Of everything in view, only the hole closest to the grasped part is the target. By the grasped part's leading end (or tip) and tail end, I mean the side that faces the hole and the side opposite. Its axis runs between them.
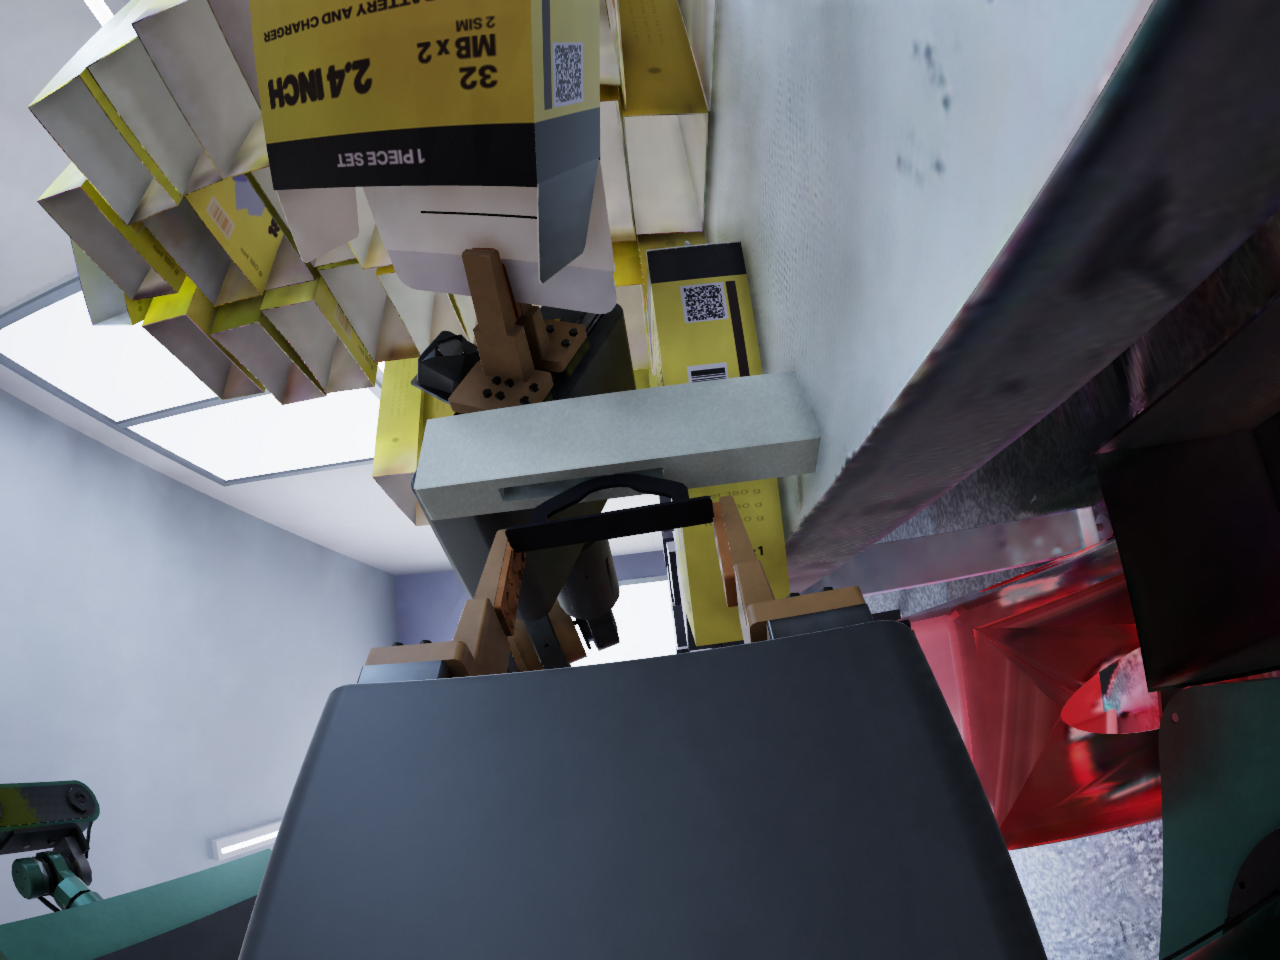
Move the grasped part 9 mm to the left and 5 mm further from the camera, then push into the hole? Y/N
No. Swing the grasped part's tail end 2° to the right and 12° further from the camera, pivoting on its leading end. Turn it 3° clockwise, as seen from its tail end. Then make that move, and push it straight in.
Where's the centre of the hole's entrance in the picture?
(581, 485)
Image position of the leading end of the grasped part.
(608, 476)
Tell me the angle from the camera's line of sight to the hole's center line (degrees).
50°
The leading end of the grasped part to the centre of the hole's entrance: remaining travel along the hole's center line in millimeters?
1 mm
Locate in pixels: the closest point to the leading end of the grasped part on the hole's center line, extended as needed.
(581, 487)
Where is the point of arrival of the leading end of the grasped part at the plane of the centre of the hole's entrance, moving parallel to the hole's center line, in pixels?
(608, 474)
